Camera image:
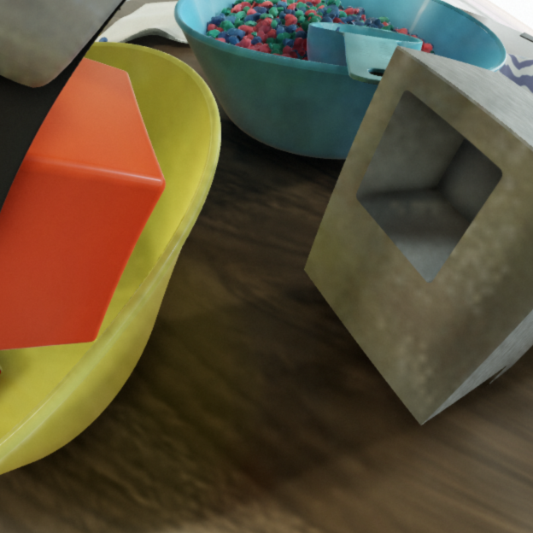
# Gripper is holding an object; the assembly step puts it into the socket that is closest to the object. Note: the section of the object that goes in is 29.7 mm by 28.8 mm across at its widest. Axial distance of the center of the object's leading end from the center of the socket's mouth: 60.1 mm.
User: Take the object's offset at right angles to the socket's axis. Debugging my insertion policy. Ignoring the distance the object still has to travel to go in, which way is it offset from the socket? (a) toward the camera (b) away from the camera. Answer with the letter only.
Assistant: b
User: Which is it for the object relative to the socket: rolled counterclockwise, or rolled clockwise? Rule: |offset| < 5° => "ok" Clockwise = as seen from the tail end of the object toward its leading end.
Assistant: ok
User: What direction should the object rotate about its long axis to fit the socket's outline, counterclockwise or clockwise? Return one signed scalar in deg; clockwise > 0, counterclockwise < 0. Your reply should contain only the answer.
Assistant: -4
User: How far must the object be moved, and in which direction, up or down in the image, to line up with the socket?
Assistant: 5.0 mm down
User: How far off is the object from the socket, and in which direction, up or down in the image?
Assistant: 5.0 mm up
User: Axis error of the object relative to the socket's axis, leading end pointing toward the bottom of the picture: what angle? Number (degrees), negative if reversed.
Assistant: 16
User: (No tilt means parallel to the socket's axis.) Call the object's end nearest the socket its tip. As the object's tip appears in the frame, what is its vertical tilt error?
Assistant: Tip tilted down
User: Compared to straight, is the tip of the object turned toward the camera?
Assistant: No
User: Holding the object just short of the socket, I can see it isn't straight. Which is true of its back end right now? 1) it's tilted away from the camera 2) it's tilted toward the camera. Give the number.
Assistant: 2
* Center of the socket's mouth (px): (417, 186)
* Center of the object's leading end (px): (104, 201)
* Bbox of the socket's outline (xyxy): [354, 88, 505, 285]
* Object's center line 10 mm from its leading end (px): (42, 193)
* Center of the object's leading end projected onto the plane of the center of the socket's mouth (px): (397, 164)
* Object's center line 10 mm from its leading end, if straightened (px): (41, 216)
